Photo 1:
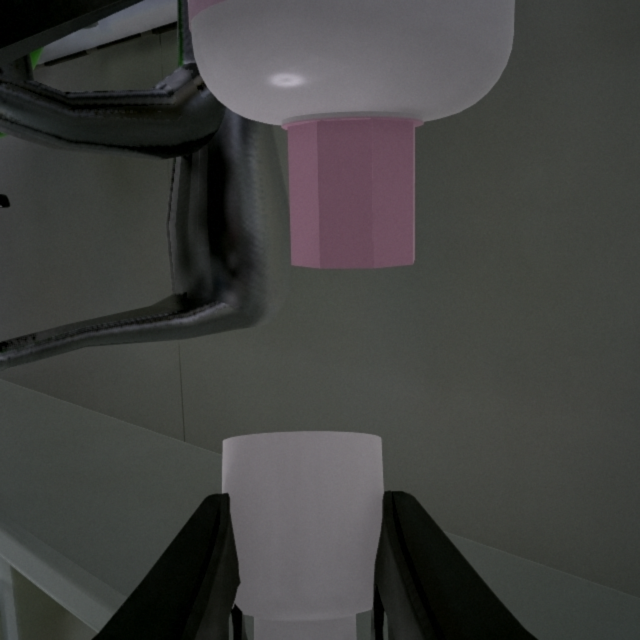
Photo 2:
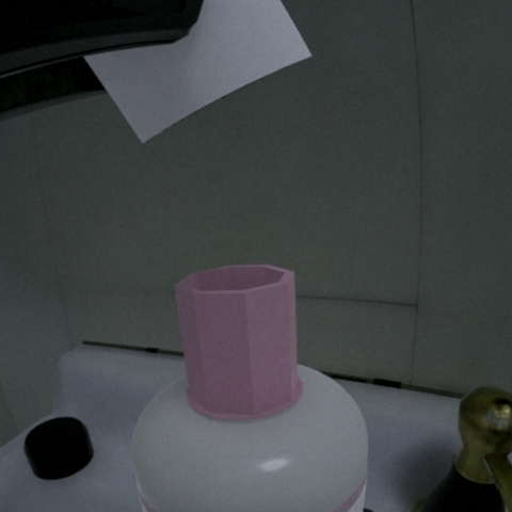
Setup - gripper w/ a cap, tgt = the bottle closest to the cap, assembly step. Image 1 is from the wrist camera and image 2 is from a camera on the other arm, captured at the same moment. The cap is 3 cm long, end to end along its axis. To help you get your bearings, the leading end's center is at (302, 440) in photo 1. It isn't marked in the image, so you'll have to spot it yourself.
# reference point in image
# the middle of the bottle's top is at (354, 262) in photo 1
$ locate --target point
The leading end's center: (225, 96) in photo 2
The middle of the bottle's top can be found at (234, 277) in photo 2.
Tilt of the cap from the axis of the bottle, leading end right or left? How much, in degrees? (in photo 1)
0°

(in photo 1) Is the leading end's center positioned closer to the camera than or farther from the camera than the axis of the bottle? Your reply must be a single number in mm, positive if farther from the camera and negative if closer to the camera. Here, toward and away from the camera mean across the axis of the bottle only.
-2.0

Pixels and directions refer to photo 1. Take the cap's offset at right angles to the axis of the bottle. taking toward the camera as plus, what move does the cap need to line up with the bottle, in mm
-2.0 mm

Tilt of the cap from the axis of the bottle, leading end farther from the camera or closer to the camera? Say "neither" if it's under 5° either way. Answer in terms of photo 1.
Farther
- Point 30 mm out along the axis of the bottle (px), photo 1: (357, 458)
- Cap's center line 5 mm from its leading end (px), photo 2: (205, 63)
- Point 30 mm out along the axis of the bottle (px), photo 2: (216, 82)
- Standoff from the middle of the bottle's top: 26.3 mm
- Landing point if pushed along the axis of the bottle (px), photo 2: (242, 291)
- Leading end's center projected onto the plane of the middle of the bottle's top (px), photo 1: (297, 265)

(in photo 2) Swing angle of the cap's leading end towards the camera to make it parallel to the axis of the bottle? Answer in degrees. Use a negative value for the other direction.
9

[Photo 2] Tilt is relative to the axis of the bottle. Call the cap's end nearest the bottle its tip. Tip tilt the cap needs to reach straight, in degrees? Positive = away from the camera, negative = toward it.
-9°

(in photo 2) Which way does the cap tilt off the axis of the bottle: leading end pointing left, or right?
Right

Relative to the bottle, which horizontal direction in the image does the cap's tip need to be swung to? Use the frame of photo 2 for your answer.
Left
